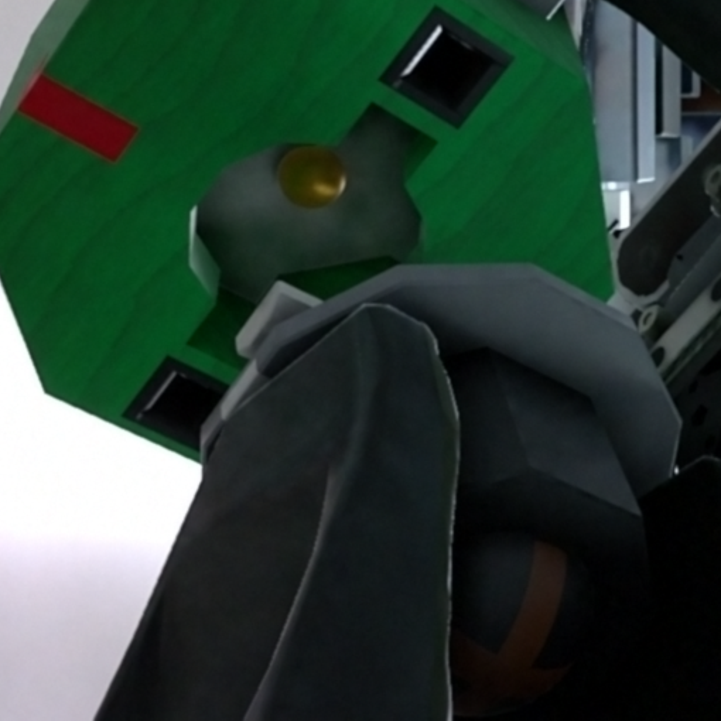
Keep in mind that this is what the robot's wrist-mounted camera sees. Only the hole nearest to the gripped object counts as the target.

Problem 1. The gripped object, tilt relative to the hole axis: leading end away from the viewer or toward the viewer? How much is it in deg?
2° away
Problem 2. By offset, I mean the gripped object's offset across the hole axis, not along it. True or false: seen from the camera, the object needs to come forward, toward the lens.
False
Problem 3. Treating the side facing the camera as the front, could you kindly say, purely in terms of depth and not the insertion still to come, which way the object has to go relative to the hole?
Toward the back
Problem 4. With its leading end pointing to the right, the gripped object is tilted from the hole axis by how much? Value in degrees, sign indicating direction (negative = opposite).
-7
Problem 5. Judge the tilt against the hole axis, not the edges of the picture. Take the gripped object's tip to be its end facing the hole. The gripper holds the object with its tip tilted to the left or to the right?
The tip is tilted to the left.
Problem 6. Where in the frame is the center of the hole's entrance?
(310, 244)
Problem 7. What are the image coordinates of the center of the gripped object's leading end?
(419, 379)
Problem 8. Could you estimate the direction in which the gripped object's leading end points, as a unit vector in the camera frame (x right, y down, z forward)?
[-0.27, -0.47, 0.84]
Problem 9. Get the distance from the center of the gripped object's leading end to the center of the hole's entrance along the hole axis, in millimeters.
30.1
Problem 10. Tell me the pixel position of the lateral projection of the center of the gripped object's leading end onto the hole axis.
(303, 415)
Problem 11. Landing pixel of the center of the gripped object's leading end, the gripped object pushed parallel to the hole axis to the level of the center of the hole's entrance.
(408, 214)
